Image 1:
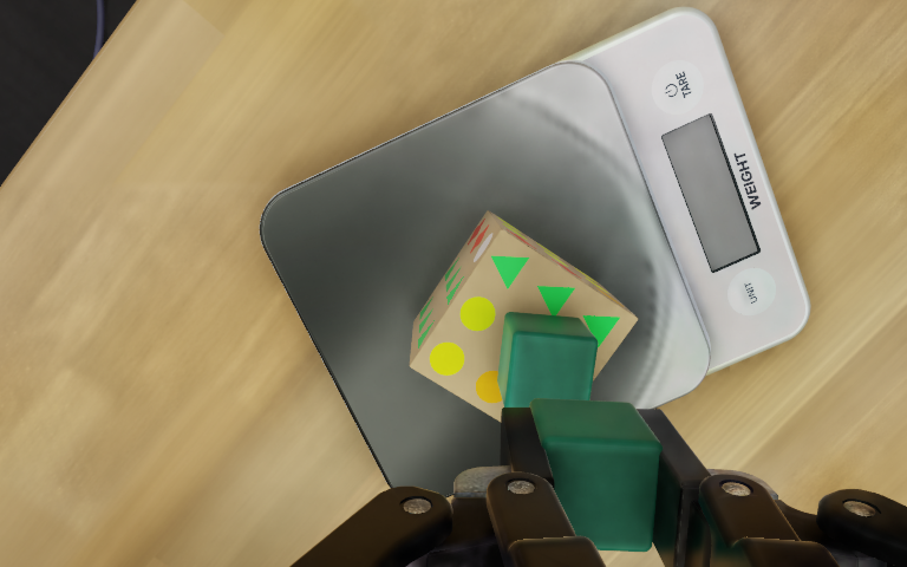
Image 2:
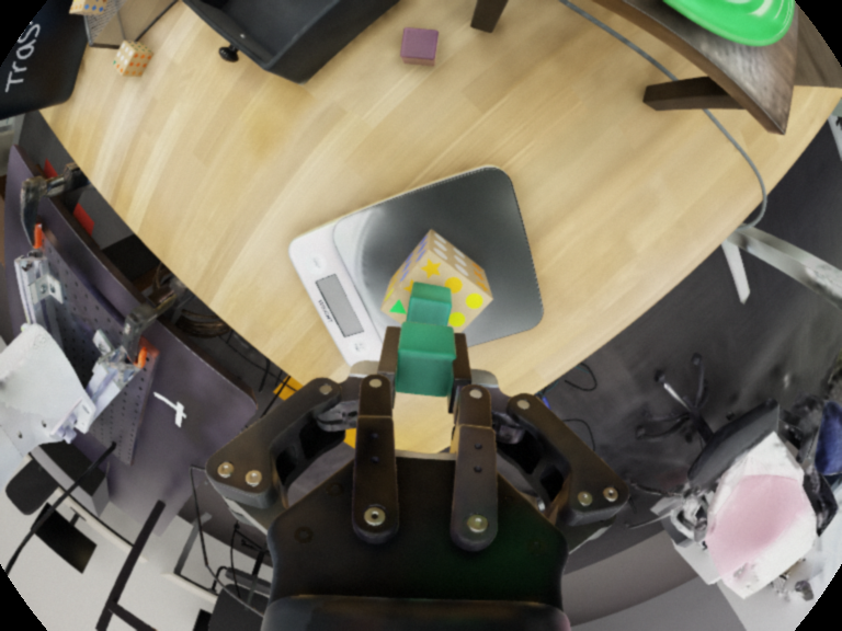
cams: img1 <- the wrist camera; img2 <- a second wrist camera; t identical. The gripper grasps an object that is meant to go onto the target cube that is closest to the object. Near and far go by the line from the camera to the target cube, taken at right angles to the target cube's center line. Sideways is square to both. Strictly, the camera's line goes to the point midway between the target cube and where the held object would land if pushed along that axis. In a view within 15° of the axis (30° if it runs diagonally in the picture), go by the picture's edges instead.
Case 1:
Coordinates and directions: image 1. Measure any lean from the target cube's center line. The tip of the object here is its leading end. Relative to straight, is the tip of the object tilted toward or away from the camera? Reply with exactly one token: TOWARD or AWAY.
AWAY

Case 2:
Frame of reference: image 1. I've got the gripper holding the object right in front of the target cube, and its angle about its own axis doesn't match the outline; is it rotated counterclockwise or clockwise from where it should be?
It's rotated 3° counterclockwise from where it should be.

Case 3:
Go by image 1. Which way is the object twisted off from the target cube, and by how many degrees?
Counterclockwise, 3°

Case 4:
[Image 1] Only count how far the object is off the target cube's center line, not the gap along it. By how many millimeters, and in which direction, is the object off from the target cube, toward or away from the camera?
5.0 mm away from the camera

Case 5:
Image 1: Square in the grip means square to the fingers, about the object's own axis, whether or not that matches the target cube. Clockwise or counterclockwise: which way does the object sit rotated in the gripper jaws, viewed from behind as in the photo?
Clockwise
